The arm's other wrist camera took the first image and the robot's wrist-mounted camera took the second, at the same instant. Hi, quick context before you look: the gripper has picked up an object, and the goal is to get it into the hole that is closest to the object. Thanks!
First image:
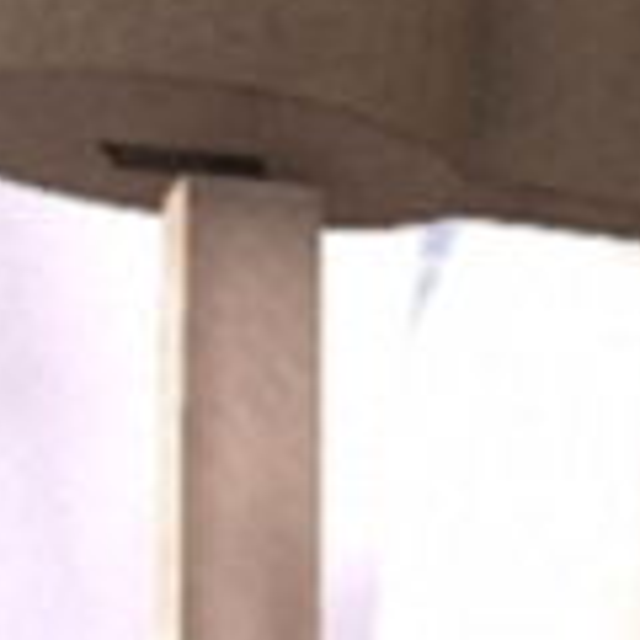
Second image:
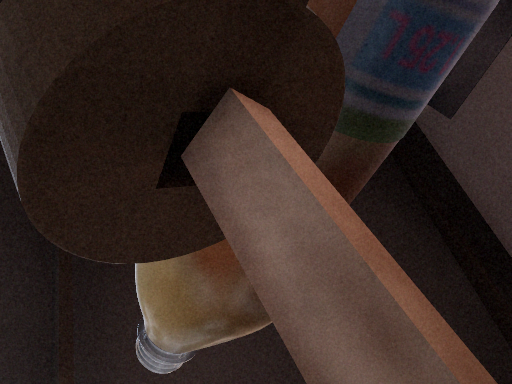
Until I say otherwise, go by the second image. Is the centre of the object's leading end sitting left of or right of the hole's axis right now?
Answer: right
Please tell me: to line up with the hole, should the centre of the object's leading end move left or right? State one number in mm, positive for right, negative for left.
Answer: -7
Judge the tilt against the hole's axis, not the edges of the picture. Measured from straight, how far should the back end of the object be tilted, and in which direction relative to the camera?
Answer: 11°, away from the camera
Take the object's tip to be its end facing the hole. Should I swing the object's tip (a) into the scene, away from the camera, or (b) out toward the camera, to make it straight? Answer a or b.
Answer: b
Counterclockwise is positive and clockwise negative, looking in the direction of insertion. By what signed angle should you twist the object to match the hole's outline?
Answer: +21°
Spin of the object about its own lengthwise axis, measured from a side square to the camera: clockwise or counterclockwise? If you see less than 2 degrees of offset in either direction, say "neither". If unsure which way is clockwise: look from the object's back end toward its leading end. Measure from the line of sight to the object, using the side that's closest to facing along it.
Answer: counterclockwise
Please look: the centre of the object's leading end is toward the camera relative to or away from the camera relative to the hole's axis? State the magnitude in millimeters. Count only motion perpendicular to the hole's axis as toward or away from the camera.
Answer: toward, 4 mm
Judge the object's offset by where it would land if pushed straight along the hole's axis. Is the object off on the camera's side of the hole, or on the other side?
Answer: the camera's side
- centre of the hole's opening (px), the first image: [186, 163]
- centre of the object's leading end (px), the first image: [241, 194]
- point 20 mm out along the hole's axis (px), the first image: [166, 303]
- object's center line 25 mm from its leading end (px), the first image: [240, 367]
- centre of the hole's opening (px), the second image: [198, 150]
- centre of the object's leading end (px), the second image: [225, 132]
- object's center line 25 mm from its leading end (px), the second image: [270, 198]
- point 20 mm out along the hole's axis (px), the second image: [236, 212]
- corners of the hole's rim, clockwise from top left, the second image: [182, 111], [243, 111], [212, 184], [155, 188]
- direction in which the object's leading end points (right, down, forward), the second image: [-0.39, -0.58, 0.71]
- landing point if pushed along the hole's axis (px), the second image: [219, 124]
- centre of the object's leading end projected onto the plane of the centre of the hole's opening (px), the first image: [244, 174]
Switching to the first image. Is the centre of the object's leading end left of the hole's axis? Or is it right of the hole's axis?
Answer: right
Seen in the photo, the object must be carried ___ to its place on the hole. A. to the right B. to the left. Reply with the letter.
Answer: B
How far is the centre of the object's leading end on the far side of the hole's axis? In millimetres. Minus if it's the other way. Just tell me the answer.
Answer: 2
